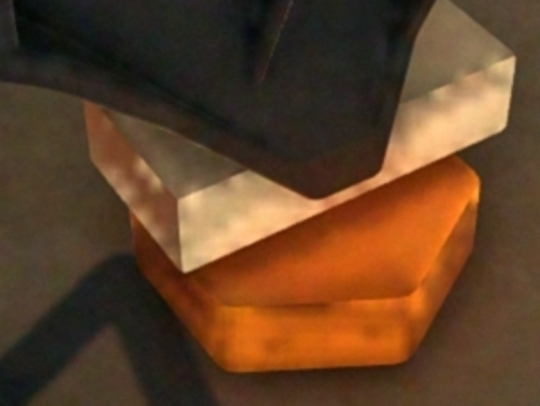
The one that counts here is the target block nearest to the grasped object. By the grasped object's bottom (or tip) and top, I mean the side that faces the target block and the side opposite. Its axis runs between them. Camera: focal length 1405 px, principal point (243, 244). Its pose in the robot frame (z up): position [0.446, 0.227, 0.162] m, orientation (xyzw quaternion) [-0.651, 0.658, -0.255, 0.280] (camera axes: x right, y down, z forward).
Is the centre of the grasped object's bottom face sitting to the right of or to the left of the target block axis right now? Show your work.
Bottom at (299, 146), target block at (305, 186)
Gap along the axis ≈ 3.0 mm
Pushed straight on, it lands at (299, 160)
Its miss has a component of 5.1 px to the left
Scale that way ≈ 6.52 px/mm
Offset = 5.1 / 6.52 = 0.8 mm
Answer: Left

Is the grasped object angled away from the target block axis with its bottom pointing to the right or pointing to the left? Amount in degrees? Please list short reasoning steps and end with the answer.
Bottom at (299, 146)
10 mm back along its center line: (300, 95)
If it were straight, that would be at (299, 95)
The difference has a component of 1.0 px to the right
At about 6.75 px/mm, that's 1.0 / 6.75 = 0.1 mm
Its top leans asin(0.1 / 10) = 1° that way, so its bottom points to the left
Answer: 1 degree left

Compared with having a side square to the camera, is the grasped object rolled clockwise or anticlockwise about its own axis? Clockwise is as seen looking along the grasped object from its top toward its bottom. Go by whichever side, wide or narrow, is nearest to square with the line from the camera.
Anticlockwise

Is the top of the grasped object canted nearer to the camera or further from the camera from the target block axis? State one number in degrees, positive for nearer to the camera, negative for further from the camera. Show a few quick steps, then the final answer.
Bottom at (299, 146)
10 mm back along its center line: (300, 95)
If it were straight, that would be at (299, 95)
The difference has a component of 0.1 px further from the camera
At about 4.33 px/mm, that's 0.1 / 4.33 = 0.0 mm
Its top leans asin(0.0 / 10) = 0° that way
Answer: 0

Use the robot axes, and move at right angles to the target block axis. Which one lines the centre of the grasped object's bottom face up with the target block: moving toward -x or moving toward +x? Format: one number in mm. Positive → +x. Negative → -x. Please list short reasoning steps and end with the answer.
Move to the right ≈ 0.8 mm, along [-0.02, -1.00, 0.00]
Move further from the camera ≈ -5.8 mm, along [1.00, -0.02, 0.00]
x: 0.8 × -0.02 + -5.8 × 1.0 = -5.8 mm
Answer: -5.8

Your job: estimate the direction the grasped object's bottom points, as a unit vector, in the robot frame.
[0.00, 0.02, -1.00]

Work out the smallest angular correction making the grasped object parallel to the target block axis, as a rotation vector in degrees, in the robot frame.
[-1, 0, 0]

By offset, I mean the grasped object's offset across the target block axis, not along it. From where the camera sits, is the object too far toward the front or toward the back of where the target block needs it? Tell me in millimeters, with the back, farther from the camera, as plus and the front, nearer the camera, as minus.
+5.8 mm

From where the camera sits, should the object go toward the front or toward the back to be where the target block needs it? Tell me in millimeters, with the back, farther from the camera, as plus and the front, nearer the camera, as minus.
-5.8 mm

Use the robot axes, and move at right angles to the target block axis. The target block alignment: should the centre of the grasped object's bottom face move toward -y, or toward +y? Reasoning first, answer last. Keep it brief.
Move to the right ≈ 0.8 mm, along [-0.02, -1.00, 0.00]
Move further from the camera ≈ -5.8 mm, along [1.00, -0.02, 0.00]
y: 0.8 × -1.0 + -5.8 × -0.02 = -0.7 mm
Answer: -y

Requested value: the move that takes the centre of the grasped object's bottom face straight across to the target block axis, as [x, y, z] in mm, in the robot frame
[-5.8, -0.7, 0.0]
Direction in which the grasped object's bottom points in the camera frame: [0.02, 0.70, 0.71]
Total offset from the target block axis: 5.8 mm
